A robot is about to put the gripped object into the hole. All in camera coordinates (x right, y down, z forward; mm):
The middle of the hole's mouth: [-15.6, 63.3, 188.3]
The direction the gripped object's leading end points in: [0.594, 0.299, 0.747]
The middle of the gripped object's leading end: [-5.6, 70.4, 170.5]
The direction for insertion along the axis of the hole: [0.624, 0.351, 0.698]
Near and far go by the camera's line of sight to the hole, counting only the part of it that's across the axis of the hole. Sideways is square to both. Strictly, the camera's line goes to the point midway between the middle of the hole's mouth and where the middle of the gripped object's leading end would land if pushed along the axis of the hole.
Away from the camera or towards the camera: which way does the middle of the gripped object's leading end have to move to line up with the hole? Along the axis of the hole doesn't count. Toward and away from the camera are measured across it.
away
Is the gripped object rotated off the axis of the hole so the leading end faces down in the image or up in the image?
up
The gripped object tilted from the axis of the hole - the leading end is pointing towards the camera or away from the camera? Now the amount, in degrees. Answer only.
3° away
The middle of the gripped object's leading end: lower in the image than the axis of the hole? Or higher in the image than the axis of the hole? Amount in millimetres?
11.6 mm lower
